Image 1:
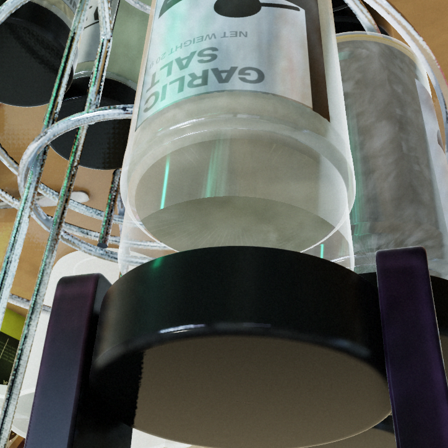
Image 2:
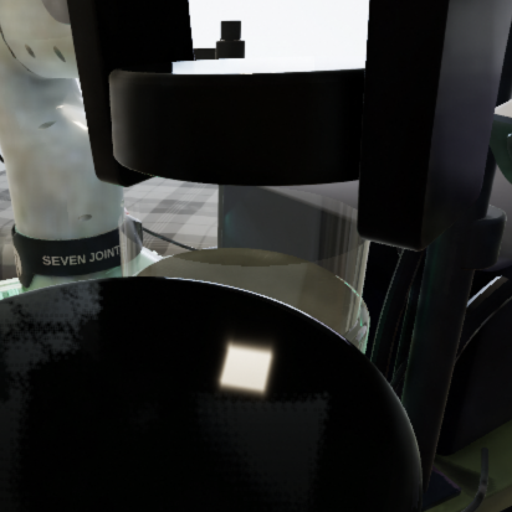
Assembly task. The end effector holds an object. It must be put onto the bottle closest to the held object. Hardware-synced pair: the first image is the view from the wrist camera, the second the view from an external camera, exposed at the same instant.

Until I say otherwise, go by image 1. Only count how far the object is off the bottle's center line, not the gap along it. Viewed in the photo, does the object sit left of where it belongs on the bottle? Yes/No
No

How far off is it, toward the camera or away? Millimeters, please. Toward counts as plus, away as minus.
+2.1 mm

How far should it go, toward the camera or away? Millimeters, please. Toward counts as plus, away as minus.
-2.1 mm
